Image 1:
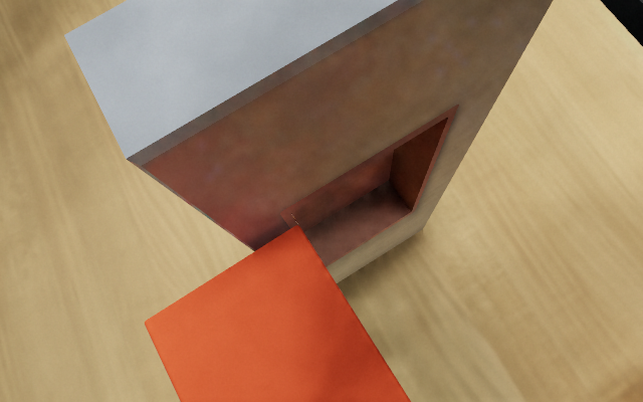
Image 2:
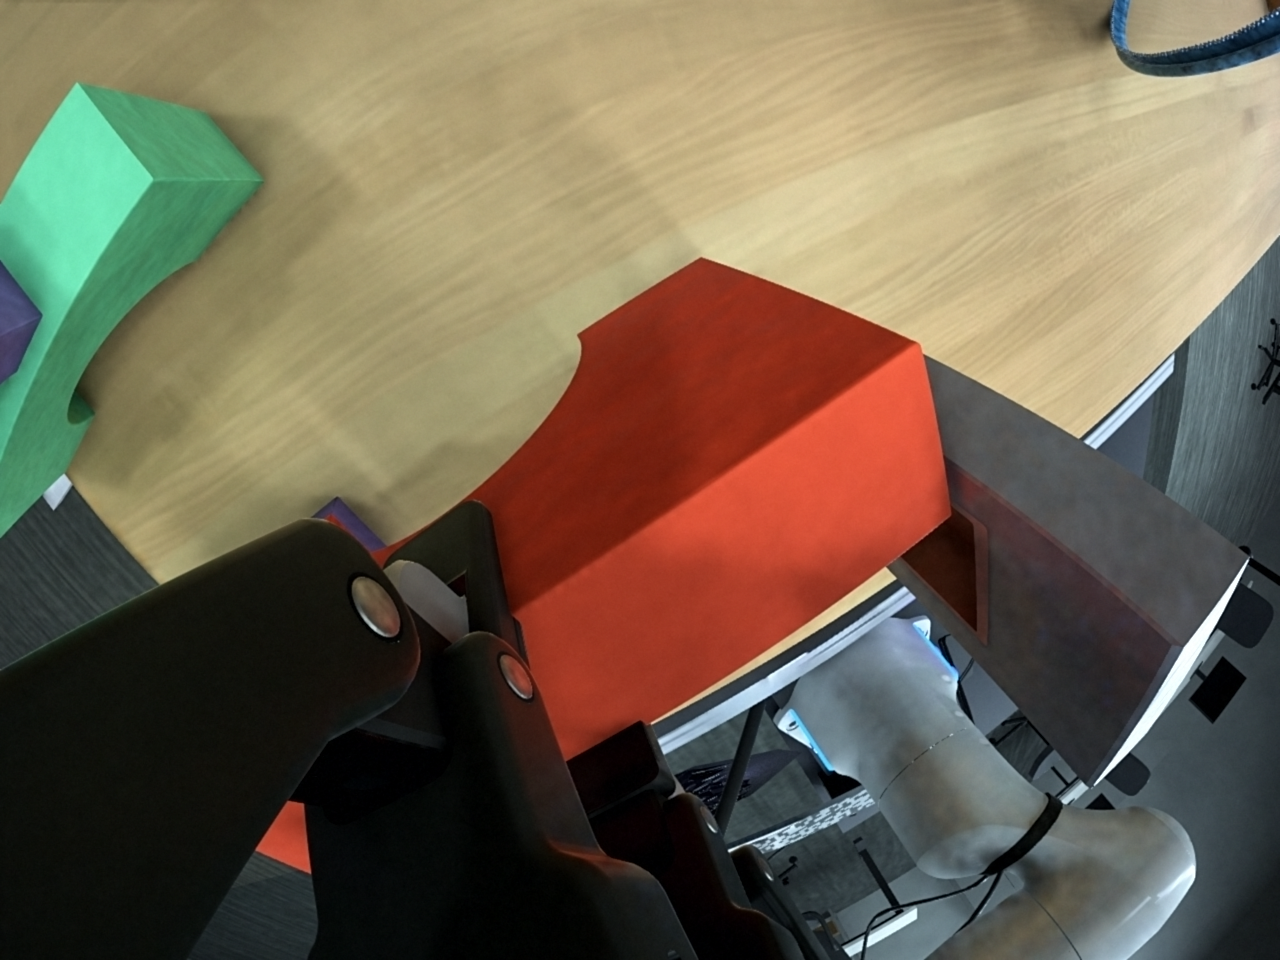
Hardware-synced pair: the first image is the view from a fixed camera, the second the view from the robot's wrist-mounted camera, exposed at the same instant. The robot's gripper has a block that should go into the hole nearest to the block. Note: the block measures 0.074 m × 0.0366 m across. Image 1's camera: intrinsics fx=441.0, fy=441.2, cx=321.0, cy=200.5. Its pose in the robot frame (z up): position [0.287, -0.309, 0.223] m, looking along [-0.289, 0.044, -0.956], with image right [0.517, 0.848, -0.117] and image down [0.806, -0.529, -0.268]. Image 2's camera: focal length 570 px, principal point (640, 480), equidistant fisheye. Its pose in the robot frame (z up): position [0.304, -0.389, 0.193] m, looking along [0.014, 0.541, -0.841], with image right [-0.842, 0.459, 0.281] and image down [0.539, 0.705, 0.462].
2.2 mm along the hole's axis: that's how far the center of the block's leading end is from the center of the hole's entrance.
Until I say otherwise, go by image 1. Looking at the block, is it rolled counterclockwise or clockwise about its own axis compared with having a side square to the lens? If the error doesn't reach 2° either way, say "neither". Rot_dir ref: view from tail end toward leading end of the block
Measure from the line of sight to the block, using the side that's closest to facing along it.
Counterclockwise

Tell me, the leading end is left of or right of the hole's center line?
Left

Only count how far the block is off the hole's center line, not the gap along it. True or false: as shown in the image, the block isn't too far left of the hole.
False

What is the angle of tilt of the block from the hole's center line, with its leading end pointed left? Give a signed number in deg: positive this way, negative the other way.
1

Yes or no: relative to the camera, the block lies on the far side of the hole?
Yes

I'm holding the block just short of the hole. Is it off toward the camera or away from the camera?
It's off away from the camera.

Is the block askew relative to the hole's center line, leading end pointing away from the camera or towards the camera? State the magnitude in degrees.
Away, 1°
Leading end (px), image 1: (262, 290)
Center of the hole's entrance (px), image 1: (369, 212)
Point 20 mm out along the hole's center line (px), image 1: (410, 273)
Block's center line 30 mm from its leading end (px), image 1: (318, 388)
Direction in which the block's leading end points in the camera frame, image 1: [-0.53, -0.80, 0.30]
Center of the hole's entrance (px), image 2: (869, 490)
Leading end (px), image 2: (812, 361)
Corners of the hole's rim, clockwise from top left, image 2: (769, 372), (973, 523), (976, 632), (809, 471)
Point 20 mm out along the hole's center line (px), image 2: (801, 537)
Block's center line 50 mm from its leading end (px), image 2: (602, 500)
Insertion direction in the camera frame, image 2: [0.84, -0.54, -0.01]
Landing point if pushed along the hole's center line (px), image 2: (820, 356)
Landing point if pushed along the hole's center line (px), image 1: (259, 283)
